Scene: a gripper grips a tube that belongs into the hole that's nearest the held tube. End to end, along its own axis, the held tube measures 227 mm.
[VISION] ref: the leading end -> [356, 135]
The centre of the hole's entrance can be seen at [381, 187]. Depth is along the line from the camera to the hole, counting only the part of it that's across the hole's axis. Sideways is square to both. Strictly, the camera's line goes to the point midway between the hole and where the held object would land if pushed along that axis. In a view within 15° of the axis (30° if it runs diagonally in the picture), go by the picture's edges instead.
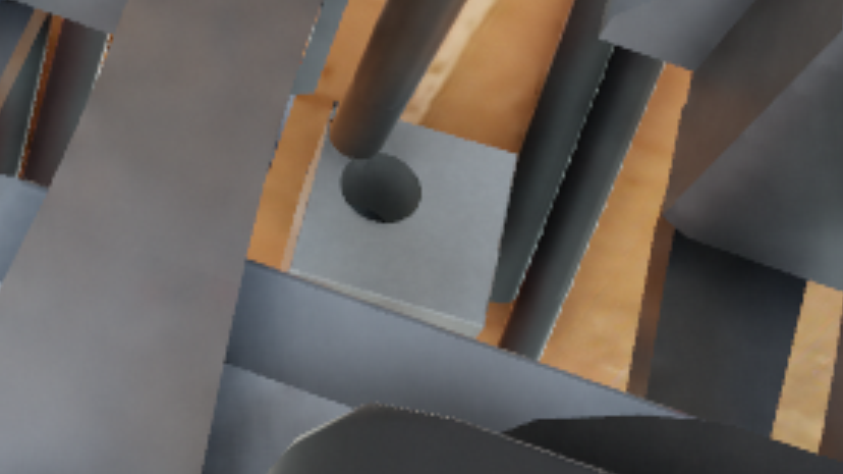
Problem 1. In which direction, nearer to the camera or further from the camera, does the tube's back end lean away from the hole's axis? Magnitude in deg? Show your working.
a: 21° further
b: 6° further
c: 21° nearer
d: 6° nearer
If it were straight, the tube would be seen about 29° from end-on
It's seen about 23° from end-on
Its back end leans 29 - 23 = 6° nearer to the camera, so its leading end points further from the camera
Final answer: d
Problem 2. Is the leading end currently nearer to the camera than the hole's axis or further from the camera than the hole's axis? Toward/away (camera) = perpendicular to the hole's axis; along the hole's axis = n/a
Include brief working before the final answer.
Leading end at [356, 135], hole at [381, 187]
Gap along the axis ≈ 10.9 mm
Pushed straight in, it lands at [346, 159]
Its miss has a component of 11.4 px further from the camera
Scale that way ≈ 4.25 px/mm
Offset = 11.4 / 4.25 = 2.7 mm
Final answer: Further
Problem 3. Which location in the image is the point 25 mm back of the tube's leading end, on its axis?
[380, 88]
